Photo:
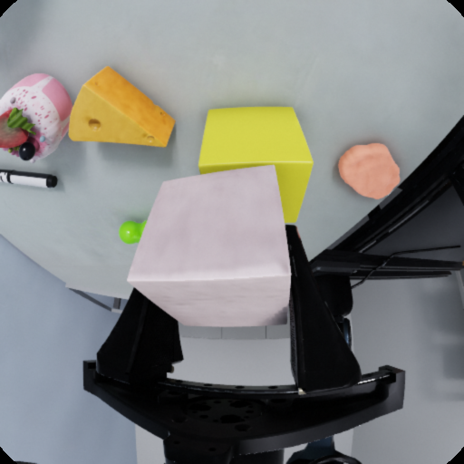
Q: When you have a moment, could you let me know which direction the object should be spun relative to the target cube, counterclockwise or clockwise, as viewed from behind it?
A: Clockwise
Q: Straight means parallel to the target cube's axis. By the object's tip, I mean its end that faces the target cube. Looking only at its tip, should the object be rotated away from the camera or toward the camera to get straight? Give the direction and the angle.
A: Toward the camera, 10°
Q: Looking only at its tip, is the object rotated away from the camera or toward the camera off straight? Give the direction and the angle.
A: Away from the camera, 10°
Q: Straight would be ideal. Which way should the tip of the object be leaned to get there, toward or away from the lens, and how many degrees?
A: Toward the lens, 10°
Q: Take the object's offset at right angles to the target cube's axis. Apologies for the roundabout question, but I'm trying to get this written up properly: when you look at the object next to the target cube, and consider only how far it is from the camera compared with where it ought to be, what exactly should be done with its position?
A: Move it closer to the camera
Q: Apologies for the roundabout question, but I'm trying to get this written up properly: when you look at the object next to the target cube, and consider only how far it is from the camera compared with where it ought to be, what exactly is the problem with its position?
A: It's too far from the camera
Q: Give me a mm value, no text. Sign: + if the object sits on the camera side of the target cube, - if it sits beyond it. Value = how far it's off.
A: -2.7
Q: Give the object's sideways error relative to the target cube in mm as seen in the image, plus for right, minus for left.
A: -17.1 mm
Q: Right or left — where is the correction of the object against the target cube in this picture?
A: Right
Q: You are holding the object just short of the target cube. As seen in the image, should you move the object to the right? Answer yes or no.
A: Yes
